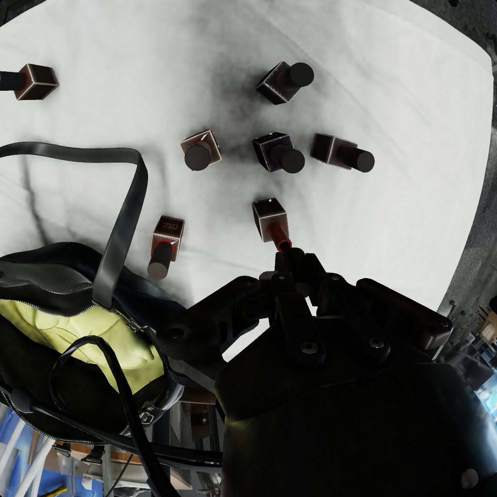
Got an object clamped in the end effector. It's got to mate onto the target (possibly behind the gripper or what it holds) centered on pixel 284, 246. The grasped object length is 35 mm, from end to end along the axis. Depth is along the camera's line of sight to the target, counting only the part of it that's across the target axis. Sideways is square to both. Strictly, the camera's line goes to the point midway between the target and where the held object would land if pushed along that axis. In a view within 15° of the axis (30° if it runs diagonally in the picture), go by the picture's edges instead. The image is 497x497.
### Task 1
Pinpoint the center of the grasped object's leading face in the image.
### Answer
[293, 256]

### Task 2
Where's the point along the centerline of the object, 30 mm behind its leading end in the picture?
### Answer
[298, 286]

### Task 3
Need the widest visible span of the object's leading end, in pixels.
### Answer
23 px

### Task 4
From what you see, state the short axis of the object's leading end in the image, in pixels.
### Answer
17 px

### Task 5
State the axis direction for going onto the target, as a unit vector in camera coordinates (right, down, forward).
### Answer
[-0.13, -0.50, 0.86]

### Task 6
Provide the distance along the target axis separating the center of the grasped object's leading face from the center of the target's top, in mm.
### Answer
16.1 mm

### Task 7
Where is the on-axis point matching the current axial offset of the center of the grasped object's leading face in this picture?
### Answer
[290, 257]

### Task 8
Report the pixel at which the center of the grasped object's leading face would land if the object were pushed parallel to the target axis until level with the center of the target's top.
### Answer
[287, 245]

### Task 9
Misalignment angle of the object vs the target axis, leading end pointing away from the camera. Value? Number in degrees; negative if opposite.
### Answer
-2

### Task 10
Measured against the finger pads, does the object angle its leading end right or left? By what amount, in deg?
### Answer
right, 1 degree
